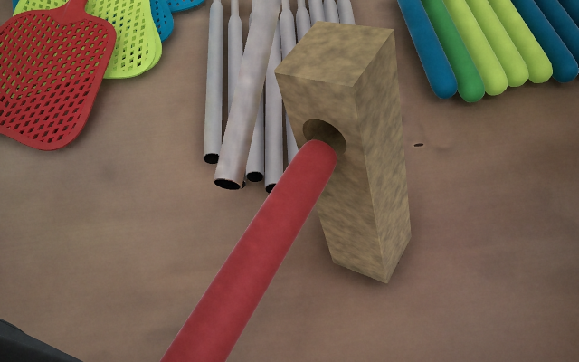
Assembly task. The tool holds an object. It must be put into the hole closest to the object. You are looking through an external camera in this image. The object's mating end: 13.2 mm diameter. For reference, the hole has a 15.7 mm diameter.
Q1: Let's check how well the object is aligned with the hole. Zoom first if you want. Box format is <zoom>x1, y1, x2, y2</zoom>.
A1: <zoom>230, 80, 430, 280</zoom>
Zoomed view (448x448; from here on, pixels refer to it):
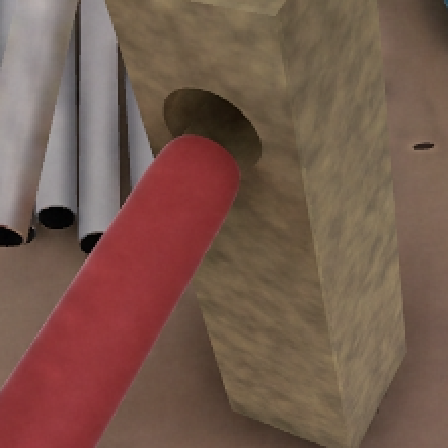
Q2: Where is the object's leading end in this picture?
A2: (206, 161)
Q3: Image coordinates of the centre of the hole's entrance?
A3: (211, 131)
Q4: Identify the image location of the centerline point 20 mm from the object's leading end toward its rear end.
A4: (142, 265)
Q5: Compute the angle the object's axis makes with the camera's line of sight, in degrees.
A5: 54.8
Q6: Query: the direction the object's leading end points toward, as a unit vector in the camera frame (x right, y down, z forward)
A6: [0.46, -0.73, 0.50]
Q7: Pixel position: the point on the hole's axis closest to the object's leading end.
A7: (207, 136)
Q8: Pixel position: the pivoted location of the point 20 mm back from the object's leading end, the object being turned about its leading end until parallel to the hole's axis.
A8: (135, 262)
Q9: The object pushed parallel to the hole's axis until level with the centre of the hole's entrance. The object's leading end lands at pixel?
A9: (210, 155)
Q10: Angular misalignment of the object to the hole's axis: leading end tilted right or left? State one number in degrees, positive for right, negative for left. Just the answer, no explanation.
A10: -2.9
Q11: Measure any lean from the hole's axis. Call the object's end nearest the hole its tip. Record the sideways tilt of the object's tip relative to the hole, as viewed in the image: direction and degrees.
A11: Left, 2.9°
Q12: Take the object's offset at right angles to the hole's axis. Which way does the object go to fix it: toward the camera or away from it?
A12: Toward the camera, 5.3 mm.
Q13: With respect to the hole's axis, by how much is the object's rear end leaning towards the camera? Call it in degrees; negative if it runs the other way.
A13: 1.6
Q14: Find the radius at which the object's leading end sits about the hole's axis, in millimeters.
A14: 5.6
